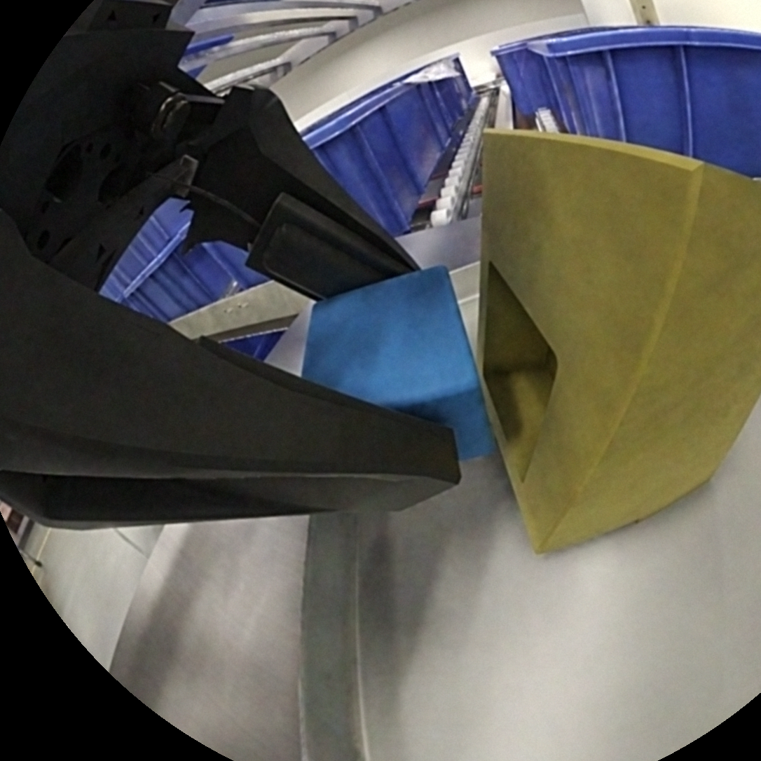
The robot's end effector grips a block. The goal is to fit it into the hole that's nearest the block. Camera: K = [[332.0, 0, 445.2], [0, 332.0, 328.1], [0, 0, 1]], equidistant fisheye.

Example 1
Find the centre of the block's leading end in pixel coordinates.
(473,360)
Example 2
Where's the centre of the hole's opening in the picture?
(507,369)
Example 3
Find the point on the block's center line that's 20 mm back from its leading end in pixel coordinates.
(396,380)
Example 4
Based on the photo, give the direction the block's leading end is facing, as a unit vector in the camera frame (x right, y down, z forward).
[0.96, -0.26, -0.04]
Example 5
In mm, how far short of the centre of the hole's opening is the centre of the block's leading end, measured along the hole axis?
7.6 mm
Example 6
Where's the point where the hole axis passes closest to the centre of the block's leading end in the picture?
(477,374)
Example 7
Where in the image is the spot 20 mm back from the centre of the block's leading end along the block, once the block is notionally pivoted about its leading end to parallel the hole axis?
(392,369)
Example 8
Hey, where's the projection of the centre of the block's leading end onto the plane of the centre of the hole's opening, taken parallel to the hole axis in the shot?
(502,356)
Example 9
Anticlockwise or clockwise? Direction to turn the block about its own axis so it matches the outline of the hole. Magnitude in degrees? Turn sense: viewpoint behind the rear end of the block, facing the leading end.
11.1 degrees anticlockwise
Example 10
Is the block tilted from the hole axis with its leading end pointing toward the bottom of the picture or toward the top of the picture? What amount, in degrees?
7.9 degrees up
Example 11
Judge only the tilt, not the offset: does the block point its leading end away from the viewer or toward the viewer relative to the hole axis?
Toward
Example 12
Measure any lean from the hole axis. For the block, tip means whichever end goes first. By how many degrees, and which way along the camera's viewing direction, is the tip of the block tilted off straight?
10.5° toward the camera
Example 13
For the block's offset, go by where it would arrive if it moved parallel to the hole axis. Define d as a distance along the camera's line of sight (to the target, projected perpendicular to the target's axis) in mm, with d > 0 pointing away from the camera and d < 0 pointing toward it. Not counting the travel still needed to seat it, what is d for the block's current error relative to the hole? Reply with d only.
3.1
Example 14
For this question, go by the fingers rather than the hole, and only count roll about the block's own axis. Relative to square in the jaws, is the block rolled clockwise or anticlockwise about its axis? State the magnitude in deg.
1.3 degrees clockwise
